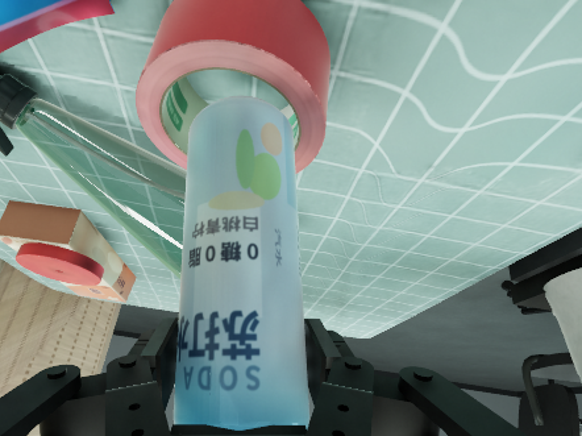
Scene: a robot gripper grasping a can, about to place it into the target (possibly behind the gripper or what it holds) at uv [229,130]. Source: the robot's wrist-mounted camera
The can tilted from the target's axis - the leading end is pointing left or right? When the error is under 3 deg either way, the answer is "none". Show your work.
Leading end at [241, 125]
50 mm back along its center line: [241, 216]
If it were straight, that would be at [223, 210]
The difference has a component of 18.5 px right
At about 2.21 px/mm, that's 18.5 / 2.21 = 8.4 mm
Its tail end leans asin(8.4 / 50) = 10° that way, so its leading end points left
Answer: left
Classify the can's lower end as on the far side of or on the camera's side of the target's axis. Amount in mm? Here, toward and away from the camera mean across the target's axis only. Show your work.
Leading end at [241, 125], target at [229, 130]
Gap along the axis ≈ 6.1 mm
Pushed straight in, it lands at [242, 116]
Its miss has a component of 16.2 px towards the camera
Scale that way ≈ 1.38 px/mm
Offset = 16.2 / 1.38 = 11.7 mm
Answer: 11.7 mm to the camera's side
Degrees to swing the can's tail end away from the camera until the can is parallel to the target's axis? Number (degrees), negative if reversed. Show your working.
If it were straight, the can would be seen about 47° from end-on
It's seen about 52° from end-on
Its tail end leans 52 - 47 = 5° away from the camera, so its leading end points towards the camera
Answer: -5
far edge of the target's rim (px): [222, 170]
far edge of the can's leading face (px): [234, 151]
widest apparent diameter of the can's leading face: 88 px
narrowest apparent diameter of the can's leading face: 58 px
